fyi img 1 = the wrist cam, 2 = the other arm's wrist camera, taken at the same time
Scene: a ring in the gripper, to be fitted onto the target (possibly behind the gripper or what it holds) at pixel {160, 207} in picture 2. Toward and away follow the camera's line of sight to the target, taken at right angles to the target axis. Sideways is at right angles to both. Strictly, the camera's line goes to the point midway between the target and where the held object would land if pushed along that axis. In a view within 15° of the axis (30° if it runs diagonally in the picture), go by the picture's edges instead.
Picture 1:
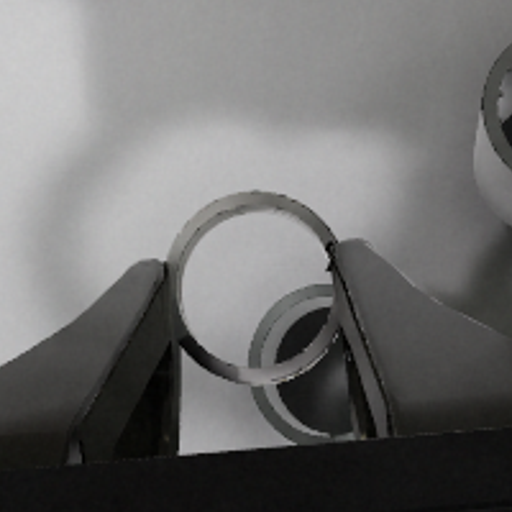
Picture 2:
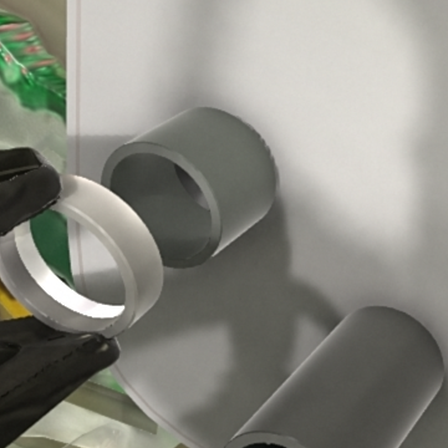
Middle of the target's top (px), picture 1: (326, 365)
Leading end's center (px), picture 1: (257, 290)
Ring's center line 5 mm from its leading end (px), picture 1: (255, 286)
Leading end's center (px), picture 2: (91, 247)
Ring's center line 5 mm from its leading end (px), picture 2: (72, 262)
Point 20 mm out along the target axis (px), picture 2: (95, 250)
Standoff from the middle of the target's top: 0.032 m
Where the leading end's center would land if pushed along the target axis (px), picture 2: (197, 177)
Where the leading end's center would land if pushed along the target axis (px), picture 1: (280, 306)

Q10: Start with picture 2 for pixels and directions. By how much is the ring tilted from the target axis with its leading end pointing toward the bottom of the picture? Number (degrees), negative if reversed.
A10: -3.5

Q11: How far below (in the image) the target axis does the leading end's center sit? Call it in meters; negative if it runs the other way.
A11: -0.001

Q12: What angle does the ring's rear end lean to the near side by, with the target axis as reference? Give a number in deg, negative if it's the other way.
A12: -2.0

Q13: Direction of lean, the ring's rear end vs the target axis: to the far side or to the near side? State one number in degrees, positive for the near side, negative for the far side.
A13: -2.0

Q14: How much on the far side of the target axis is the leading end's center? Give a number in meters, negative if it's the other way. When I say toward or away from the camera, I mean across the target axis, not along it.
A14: -0.012

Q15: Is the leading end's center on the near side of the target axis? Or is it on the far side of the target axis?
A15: Near side

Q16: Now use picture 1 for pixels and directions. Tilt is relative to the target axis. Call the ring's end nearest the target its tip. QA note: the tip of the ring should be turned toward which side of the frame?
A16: Right

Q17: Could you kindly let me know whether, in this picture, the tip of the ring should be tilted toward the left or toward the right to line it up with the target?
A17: The tip should be tilted toward the right.

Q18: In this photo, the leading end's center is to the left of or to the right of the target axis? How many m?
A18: Left, 0.008 m

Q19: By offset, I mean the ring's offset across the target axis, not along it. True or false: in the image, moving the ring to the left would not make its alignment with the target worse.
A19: False
